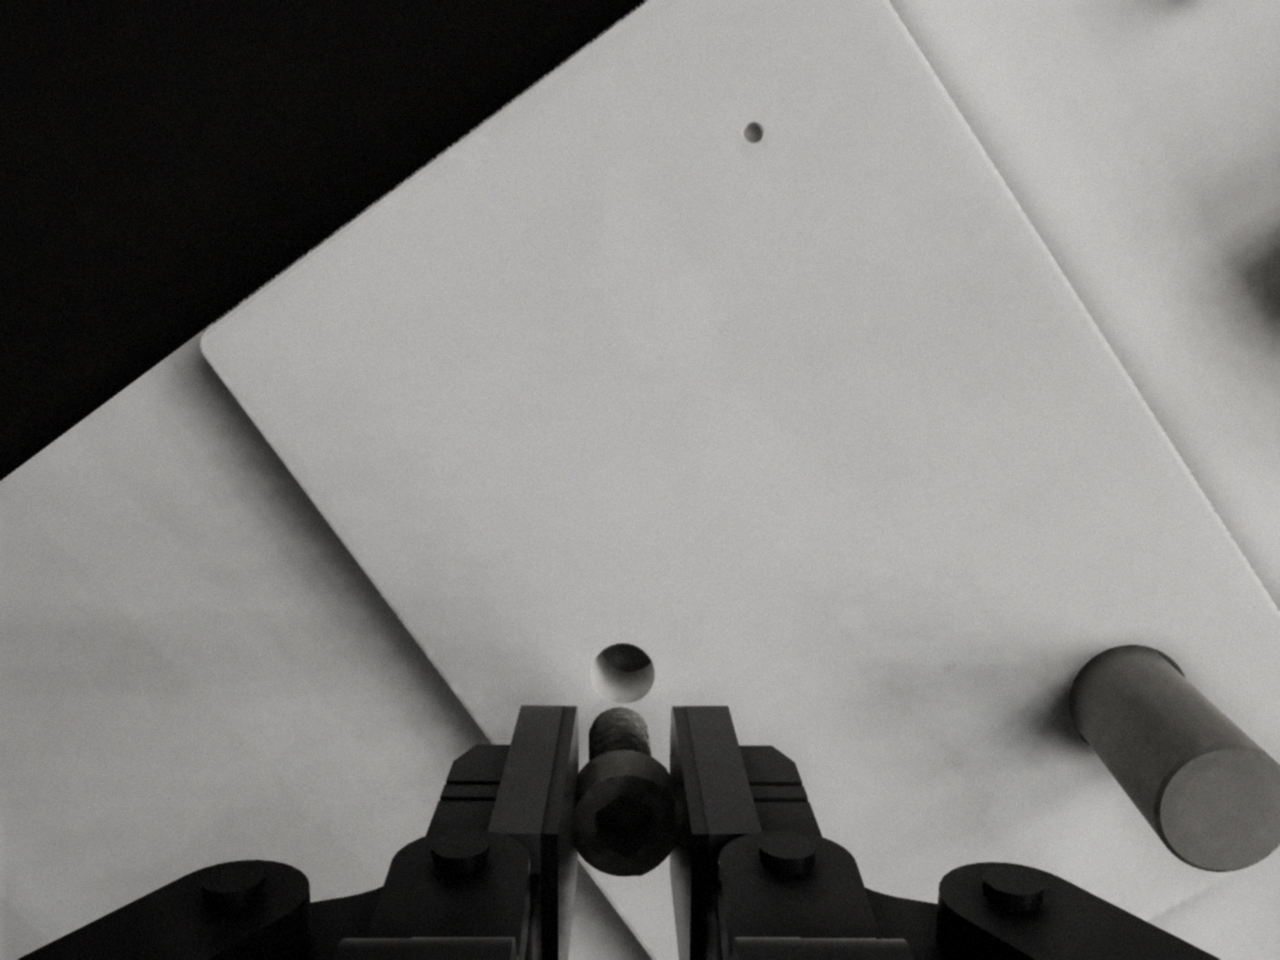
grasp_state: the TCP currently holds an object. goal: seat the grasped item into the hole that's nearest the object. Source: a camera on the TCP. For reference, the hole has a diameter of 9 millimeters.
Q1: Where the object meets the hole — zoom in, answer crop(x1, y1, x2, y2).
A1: crop(480, 580, 740, 840)
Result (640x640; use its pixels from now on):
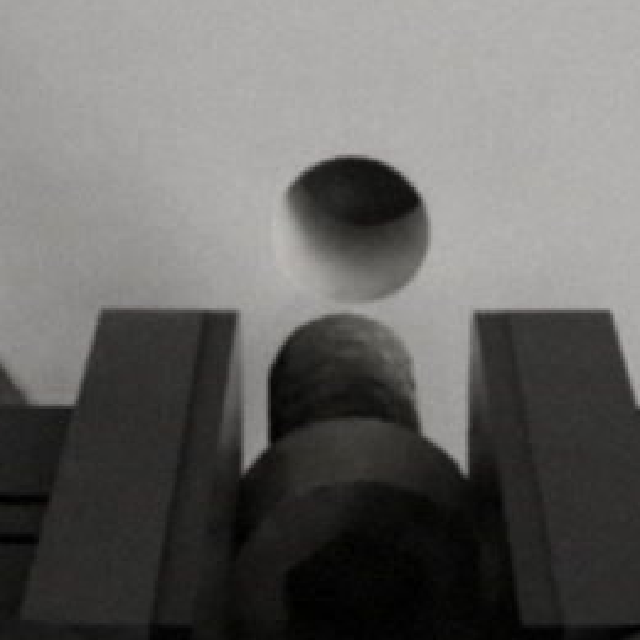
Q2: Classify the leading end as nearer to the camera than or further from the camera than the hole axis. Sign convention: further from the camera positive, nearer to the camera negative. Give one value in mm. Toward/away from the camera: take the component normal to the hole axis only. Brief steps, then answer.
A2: Leading end at (341, 382), hole at (351, 231)
Gap along the axis ≈ 12.4 mm
Pushed straight in, it lands at (356, 303)
Its miss has a component of 70.4 px further from the camera
Scale that way ≈ 15.97 px/mm
Offset = 70.4 / 15.97 = 4.4 mm
=> 4.4
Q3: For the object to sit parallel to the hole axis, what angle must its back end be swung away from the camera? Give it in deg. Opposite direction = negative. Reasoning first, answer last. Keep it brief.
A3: Leading end at (341, 382)
20 mm back along its center line: (352, 533)
If it were straight, that would be at (312, 535)
The difference has a component of 9.0 px nearer to the camera
At about 18.88 px/mm, that's 9.0 / 18.88 = 0.5 mm
Its back end leans asin(0.5 / 20) = 1° that way, so its leading end points further from the camera
=> 1
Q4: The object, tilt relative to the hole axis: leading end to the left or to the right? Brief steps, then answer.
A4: Leading end at (341, 382)
20 mm back along its center line: (352, 533)
If it were straight, that would be at (312, 535)
The difference has a component of 38.7 px to the right
At about 20.2 px/mm, that's 38.7 / 20.2 = 1.9 mm
Its back end leans asin(1.9 / 20) = 5° that way, so its leading end points to the left
=> left
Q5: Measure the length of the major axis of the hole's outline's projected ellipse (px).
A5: 151
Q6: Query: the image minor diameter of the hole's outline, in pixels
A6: 143
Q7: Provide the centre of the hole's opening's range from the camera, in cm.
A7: 18.9 cm
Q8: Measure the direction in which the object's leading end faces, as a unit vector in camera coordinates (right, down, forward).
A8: [-0.04, -0.18, 0.98]
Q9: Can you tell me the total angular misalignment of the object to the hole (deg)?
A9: 6
